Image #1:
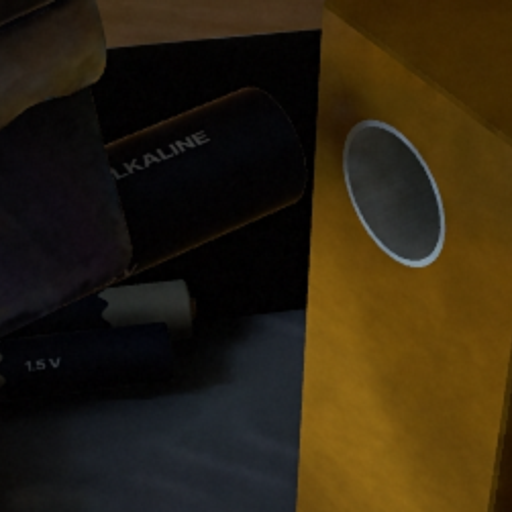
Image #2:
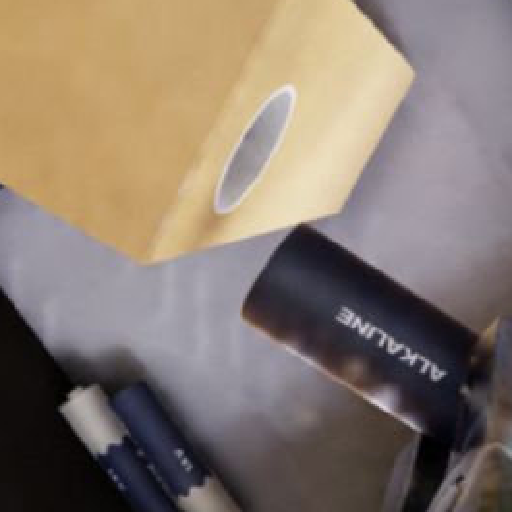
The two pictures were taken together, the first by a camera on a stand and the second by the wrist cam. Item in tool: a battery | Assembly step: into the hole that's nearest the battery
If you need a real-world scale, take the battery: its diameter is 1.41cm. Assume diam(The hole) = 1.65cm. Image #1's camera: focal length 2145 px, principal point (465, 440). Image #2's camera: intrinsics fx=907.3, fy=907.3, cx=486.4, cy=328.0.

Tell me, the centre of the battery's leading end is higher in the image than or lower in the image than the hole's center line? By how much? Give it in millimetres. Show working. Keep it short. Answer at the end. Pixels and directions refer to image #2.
Leading end at (270, 269), hole at (256, 150)
Gap along the axis ≈ 9.1 mm
Pushed straight in, it lands at (203, 230)
Its miss has a component of 95.4 px toward the bottom of the picture
Scale that way ≈ 8.24 px/mm
Offset = 95.4 / 8.24 = 11.6 mm
=> 11.6 mm lower

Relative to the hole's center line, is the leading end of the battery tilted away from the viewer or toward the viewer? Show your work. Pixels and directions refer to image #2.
If it were straight, the battery would be seen about 81° from end-on
It's seen about 83° from end-on
Its rear end leans 83 - 81 = 2° away from the viewer, so its leading end points toward the viewer
=> Toward

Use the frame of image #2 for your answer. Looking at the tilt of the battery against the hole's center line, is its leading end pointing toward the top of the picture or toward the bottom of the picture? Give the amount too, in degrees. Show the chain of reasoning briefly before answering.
Leading end at (270, 269)
20 mm back along its center line: (410, 357)
If it were straight, that would be at (413, 352)
The difference has a component of 6.7 px toward the bottom of the picture
At about 8.15 px/mm, that's 6.7 / 8.15 = 0.8 mm
Its rear end leans asin(0.8 / 20) = 2° that way, so its leading end points toward the top of the picture
=> 2 degrees up

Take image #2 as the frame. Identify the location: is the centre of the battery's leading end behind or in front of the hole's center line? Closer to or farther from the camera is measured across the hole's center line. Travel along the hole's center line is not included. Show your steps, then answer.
Image #2: leading end at (270, 269), hole at (256, 150)
Image #1: leading end at (272, 144), hole at (393, 194)
Let g be the gap along the axis, d the offset away from image #2's camera, and s the offset downward in image #2
s ≈ 11.6 mm
In image #2 it looks 8.2 mm out along the axis: 0.97 g + 0.23 d - 0.01 s = 8.2
In image #1 it looks -11.0 mm across the axis (down is positive): 0.54 d - 0.84 s = -11.0
Solving: g = 9.1 mm, d = -2.3 mm
=> In front
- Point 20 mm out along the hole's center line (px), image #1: (255, 260)
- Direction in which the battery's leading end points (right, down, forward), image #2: [-0.84, -0.54, -0.11]
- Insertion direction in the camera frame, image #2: [-0.86, -0.51, -0.07]
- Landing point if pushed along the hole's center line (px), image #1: (334, 116)
